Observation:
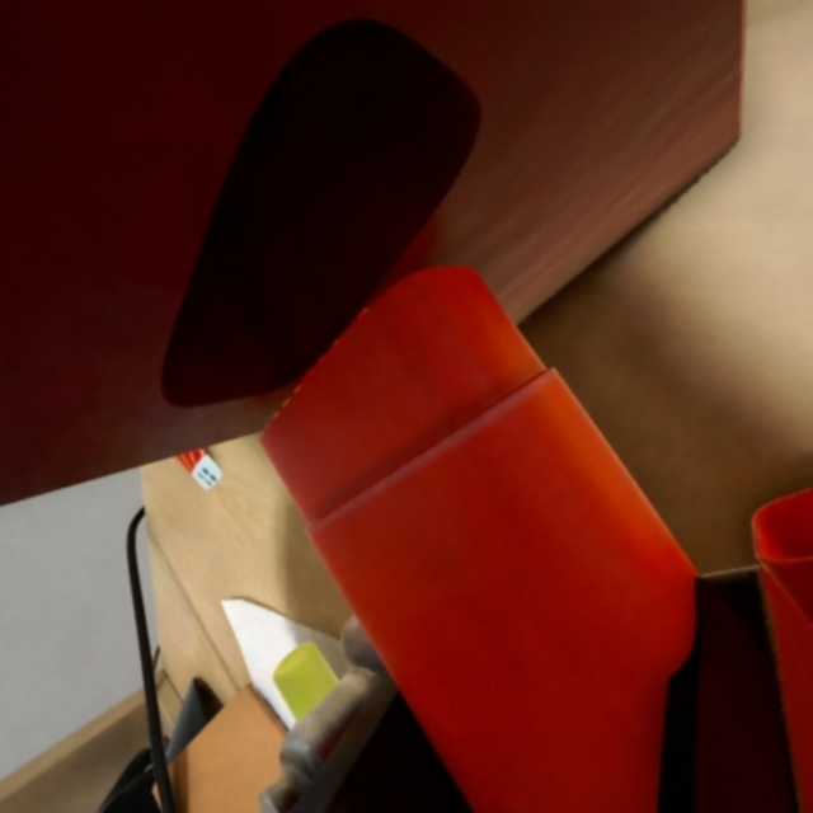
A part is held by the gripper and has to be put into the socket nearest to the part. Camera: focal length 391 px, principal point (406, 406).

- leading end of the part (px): (353, 368)
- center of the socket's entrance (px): (300, 289)
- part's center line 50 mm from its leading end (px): (567, 701)
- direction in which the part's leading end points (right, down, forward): [-0.54, -0.83, 0.12]
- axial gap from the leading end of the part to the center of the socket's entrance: 4.0 mm
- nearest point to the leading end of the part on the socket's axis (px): (319, 321)
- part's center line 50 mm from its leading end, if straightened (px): (567, 729)
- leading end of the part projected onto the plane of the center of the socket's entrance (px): (340, 345)

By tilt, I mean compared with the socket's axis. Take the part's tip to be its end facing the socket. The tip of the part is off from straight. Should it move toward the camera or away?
away

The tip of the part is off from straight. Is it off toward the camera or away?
toward

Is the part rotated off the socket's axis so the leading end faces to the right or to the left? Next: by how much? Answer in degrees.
left, 2°

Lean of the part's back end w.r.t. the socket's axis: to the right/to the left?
right

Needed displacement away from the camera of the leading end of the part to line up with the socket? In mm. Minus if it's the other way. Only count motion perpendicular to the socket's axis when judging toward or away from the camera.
-16.6

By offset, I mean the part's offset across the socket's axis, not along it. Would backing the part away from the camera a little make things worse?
Yes
